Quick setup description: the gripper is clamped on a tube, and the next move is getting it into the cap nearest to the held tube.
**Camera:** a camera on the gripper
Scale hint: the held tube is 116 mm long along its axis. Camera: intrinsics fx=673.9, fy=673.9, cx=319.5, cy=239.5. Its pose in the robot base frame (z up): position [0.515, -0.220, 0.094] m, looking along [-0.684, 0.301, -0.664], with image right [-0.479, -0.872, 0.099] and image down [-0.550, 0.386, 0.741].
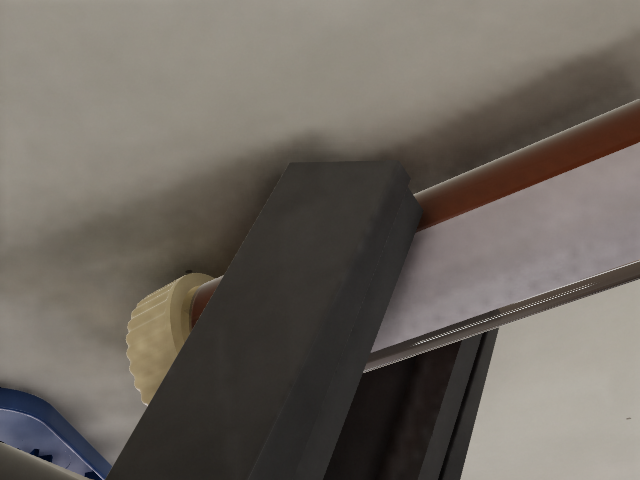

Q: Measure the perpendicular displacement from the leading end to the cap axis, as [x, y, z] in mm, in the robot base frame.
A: [-0.4, 0.0, -0.2]

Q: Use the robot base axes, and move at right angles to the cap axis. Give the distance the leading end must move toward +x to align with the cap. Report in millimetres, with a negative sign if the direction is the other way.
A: -0.4

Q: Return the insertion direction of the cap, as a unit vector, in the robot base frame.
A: [-0.04, 1.00, 0.02]

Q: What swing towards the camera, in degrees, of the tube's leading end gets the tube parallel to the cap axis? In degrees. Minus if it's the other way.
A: 1

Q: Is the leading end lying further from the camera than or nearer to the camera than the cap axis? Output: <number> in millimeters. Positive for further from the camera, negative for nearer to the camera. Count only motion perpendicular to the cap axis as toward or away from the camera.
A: -0.4

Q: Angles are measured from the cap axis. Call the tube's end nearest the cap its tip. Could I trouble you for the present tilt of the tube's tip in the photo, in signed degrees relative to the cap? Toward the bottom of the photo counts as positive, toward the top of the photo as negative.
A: -4°

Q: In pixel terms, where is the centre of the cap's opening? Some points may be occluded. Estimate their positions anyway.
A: [225, 348]

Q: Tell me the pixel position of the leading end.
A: [230, 345]

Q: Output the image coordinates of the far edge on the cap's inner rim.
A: [254, 335]

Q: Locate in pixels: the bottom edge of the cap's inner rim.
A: [254, 412]

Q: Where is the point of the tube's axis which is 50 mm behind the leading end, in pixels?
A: [461, 258]

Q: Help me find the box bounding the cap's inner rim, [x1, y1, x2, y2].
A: [181, 285, 264, 415]

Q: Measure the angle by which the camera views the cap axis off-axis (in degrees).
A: 61 degrees

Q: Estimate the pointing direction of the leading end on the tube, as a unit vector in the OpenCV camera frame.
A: [-0.87, 0.36, 0.34]

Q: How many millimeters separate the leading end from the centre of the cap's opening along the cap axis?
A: 1.6 mm

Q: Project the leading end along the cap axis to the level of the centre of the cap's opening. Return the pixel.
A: [224, 348]

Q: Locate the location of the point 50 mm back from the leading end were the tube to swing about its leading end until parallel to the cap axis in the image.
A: [454, 240]
